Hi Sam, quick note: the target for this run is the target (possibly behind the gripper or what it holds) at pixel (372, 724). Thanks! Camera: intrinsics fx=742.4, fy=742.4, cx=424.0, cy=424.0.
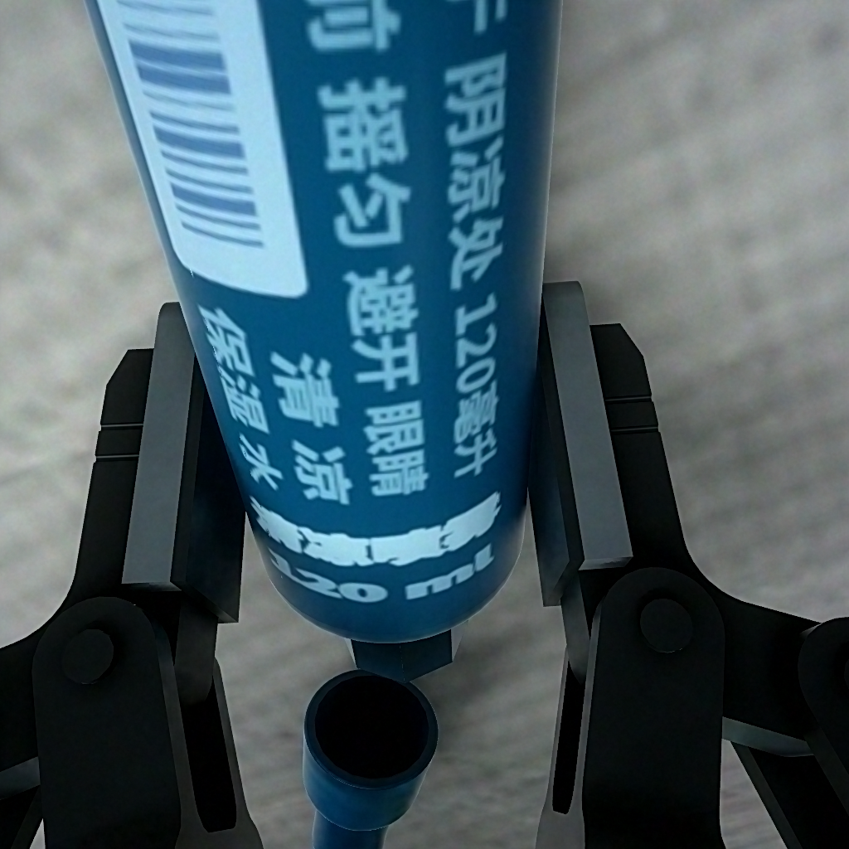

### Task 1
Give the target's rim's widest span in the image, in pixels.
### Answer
114 px

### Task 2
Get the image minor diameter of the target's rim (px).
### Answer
101 px

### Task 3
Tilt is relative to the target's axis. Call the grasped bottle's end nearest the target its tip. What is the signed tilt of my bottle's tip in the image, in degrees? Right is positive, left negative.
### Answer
11°

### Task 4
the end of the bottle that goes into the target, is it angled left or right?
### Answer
right

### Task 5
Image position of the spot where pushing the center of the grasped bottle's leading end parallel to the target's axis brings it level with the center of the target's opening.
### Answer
[375, 748]

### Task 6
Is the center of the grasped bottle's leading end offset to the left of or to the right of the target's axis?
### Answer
Right

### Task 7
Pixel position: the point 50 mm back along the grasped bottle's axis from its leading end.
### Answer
[378, 408]

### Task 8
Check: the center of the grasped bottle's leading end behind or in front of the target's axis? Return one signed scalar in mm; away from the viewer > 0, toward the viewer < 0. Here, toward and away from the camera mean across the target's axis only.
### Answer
-5.3

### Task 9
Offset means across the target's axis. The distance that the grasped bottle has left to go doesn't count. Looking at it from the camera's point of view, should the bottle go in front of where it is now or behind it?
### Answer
behind

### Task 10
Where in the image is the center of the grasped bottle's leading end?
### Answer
[403, 623]

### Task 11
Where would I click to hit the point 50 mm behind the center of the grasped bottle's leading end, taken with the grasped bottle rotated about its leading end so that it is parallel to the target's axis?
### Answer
[458, 377]

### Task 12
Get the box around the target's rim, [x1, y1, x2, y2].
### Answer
[315, 675, 428, 777]

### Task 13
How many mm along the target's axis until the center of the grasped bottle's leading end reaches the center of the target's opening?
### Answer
37.5 mm

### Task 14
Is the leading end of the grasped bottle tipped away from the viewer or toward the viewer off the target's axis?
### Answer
Away

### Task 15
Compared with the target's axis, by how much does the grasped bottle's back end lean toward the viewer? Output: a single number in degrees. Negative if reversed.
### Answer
+11
